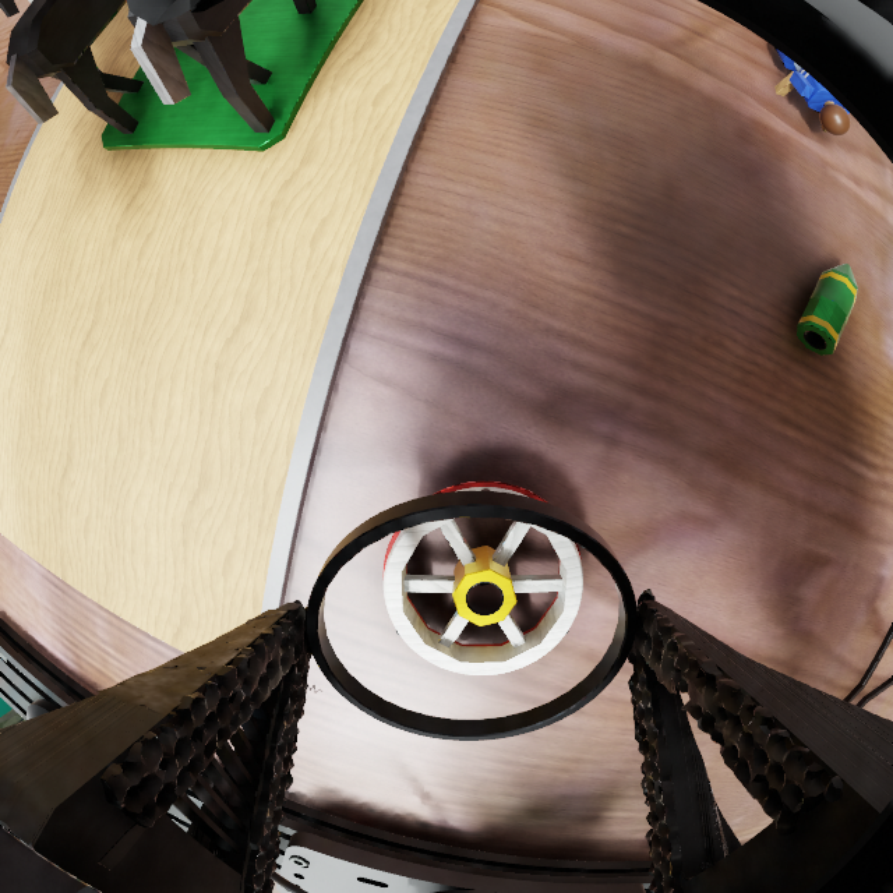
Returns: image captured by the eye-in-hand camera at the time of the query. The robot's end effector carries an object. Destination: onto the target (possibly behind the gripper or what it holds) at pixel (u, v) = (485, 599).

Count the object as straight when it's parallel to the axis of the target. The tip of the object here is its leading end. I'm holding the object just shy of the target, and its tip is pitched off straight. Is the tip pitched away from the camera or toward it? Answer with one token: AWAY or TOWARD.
TOWARD

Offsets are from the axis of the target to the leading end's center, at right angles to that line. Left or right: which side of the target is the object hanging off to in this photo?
left

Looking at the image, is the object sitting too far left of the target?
Yes

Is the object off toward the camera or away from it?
toward

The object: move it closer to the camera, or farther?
Farther
